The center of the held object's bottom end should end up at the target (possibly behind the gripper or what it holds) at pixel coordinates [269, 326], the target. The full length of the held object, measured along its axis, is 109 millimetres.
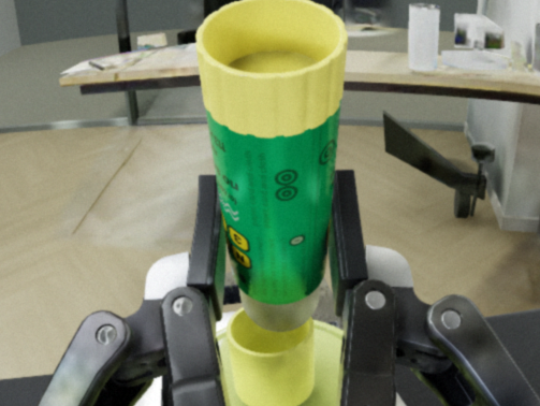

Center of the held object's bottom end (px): [280, 301]
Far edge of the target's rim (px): [268, 302]
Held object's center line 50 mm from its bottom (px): [276, 213]
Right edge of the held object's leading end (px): [315, 298]
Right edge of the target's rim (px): [309, 323]
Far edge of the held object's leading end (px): [278, 271]
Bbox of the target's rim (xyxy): [230, 302, 309, 353]
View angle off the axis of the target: 50°
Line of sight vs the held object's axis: 29°
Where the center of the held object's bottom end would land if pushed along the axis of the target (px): [281, 315]
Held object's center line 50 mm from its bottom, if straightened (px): [273, 170]

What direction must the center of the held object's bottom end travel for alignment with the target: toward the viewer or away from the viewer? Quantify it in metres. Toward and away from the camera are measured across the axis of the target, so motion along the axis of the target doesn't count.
Toward, 0.005 m

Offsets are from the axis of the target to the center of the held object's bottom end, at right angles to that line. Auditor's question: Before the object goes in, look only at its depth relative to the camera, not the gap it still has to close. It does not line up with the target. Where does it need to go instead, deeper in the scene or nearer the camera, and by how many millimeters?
Nearer the camera, 5 mm

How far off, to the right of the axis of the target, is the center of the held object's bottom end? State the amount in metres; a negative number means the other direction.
0.004

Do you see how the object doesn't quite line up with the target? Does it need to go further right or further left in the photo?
It needs to go further left.

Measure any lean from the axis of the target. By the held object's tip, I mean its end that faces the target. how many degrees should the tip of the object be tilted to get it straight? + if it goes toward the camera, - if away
+23°
